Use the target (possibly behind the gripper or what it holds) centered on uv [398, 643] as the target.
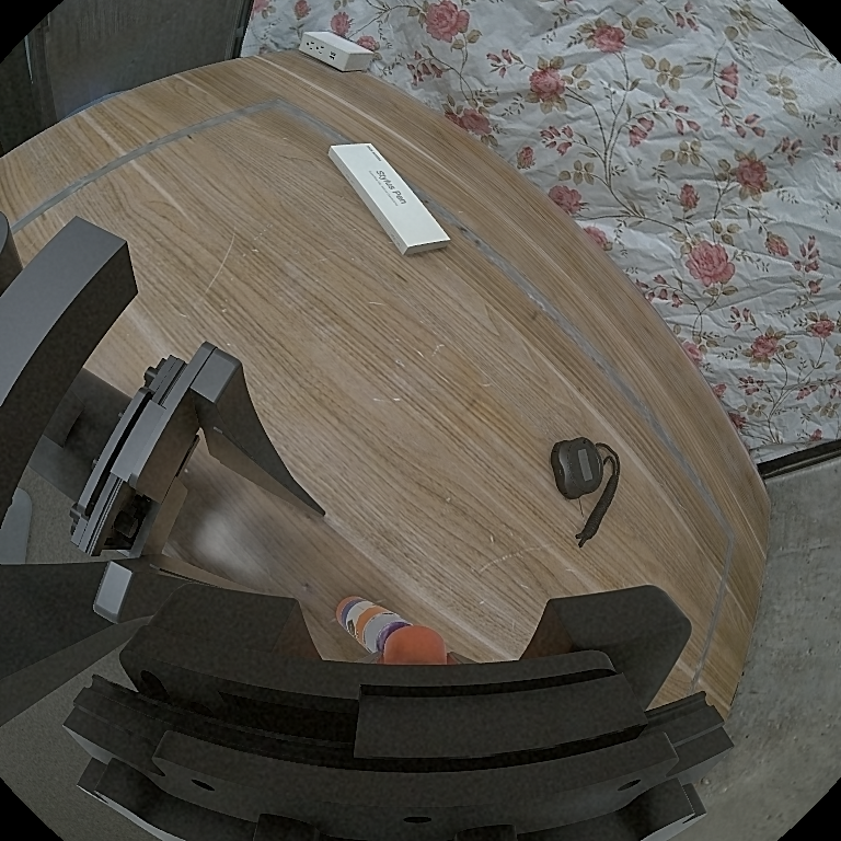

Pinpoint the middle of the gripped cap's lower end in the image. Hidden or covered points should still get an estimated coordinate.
[414, 649]

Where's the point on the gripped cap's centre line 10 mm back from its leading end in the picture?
[415, 662]

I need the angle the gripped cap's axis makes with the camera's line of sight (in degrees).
37°

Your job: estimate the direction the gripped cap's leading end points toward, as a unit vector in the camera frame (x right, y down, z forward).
[-0.02, -0.05, 1.00]

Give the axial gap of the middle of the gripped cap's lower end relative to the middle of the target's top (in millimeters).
21.5 mm

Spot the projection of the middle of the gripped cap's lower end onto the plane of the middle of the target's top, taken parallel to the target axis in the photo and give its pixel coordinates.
[398, 639]

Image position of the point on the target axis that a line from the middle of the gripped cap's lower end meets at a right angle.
[415, 653]

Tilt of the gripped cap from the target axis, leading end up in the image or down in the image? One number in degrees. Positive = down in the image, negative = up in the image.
-22

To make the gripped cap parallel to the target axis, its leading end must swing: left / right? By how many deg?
left, 20°

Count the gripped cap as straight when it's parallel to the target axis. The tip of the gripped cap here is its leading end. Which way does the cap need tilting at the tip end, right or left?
Left

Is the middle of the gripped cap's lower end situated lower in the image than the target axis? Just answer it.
no
